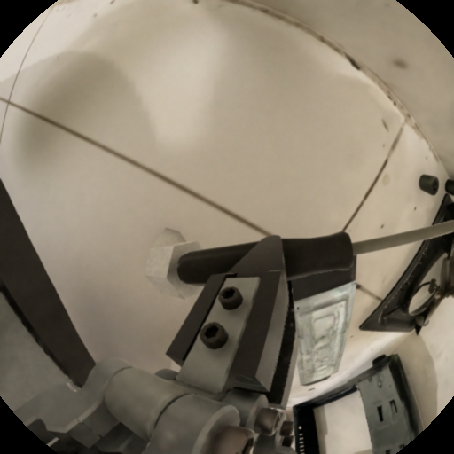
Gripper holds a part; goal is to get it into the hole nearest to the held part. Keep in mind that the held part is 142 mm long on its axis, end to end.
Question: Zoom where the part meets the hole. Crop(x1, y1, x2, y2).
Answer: crop(90, 150, 320, 380)
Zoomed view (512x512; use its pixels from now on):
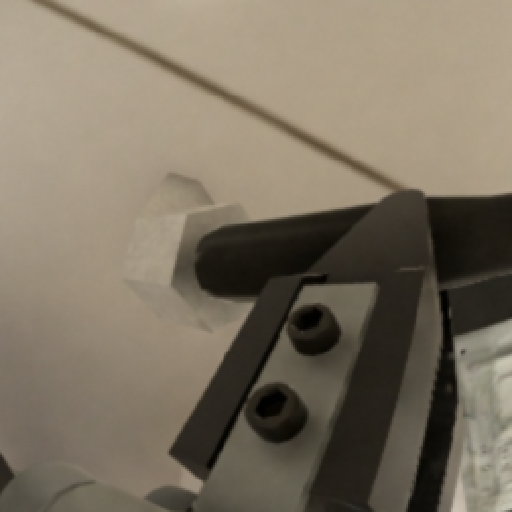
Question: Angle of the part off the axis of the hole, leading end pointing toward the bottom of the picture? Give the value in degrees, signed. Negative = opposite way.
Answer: 5
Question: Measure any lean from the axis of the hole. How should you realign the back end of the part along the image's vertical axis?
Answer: Tilt it down
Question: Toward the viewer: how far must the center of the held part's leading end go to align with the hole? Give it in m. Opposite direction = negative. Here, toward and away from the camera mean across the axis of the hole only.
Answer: -0.0090
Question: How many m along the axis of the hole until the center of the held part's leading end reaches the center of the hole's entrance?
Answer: 0.0058 m
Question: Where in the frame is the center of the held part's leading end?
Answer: (212, 265)
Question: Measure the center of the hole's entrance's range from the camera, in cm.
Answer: 11.5 cm
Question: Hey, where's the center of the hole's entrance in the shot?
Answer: (226, 265)
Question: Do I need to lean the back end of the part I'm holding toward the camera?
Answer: Yes.
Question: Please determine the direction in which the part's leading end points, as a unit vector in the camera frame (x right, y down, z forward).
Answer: [-0.89, 0.17, 0.42]
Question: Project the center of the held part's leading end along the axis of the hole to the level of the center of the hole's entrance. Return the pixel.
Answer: (198, 264)
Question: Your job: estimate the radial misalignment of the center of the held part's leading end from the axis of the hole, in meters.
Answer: 0.0090 m
